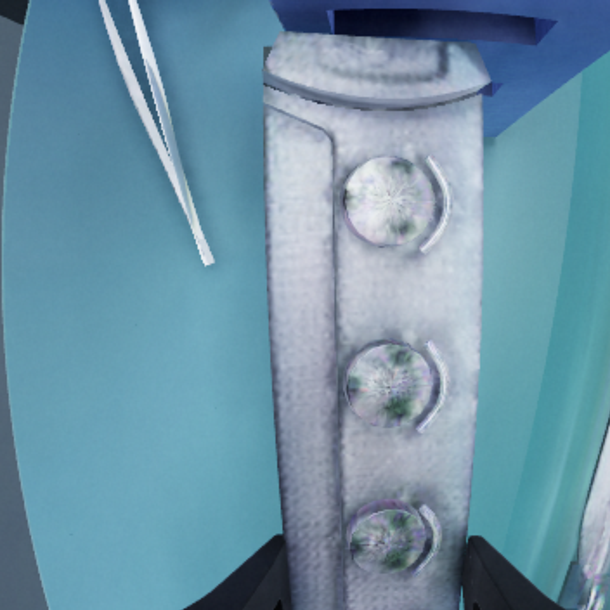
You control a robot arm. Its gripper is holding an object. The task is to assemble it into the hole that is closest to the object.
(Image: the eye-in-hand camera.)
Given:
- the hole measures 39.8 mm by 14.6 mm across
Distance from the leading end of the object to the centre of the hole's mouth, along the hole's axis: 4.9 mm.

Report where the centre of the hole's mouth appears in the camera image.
(440, 24)
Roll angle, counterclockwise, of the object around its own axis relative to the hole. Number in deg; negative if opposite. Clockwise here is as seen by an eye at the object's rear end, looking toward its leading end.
-11
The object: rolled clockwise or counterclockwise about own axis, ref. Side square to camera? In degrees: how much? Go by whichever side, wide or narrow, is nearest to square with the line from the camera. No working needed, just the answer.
10° clockwise
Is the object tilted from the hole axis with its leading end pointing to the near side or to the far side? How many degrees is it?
1° to the far side
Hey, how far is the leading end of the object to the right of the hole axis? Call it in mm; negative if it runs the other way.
-12.2
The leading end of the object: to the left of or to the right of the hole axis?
Left
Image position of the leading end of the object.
(373, 46)
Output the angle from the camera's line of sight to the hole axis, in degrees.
68
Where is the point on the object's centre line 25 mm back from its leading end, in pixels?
(375, 176)
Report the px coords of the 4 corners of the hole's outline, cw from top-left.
(326, 10), (558, 20), (536, 45), (333, 38)
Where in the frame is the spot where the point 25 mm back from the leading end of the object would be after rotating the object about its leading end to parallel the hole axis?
(375, 176)
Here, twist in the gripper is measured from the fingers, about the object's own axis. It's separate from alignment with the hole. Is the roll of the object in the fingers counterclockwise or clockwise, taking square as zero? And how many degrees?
11° clockwise
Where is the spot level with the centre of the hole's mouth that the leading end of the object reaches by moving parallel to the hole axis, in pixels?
(372, 23)
